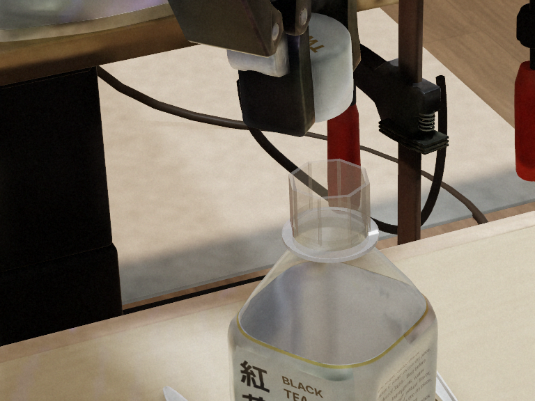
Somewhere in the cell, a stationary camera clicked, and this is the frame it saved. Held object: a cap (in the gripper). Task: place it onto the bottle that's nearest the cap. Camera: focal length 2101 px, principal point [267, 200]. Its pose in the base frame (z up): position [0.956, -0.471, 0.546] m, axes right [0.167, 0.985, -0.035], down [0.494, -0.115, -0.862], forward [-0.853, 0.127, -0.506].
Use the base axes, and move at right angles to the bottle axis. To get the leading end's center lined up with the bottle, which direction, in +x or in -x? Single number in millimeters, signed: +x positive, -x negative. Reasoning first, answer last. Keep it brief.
Move right ≈ 7.3 mm, along [0.17, 0.98, 0.00]
Move away from the camera ≈ -5.3 mm, along [-0.98, 0.17, 0.00]
x: 7.3 × 0.17 + -5.3 × -0.98 = 6.4 mm
Final answer: 6.4
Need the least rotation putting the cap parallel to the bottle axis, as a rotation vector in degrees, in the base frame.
[0, -7, 0]
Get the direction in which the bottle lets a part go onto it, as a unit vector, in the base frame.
[0.00, 0.00, -1.00]
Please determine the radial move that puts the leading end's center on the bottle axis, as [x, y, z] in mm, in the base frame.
[6.5, 6.3, 0.0]
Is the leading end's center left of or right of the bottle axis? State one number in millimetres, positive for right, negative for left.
-7.3
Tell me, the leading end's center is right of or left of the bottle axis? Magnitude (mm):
Left, 7.3 mm
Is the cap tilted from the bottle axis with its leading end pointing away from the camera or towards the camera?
Away
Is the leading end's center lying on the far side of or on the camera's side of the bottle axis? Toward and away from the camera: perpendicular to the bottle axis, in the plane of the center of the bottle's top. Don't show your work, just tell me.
Far side
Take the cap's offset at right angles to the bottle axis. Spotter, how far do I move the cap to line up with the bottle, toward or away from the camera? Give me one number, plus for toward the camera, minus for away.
+5.3 mm
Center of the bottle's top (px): [328, 178]
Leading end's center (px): [303, 94]
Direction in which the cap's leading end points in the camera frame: [0.01, 0.79, 0.61]
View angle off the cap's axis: 56°
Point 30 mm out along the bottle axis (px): [326, 94]
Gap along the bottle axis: 27.8 mm
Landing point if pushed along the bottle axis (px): [305, 171]
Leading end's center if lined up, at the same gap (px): [327, 101]
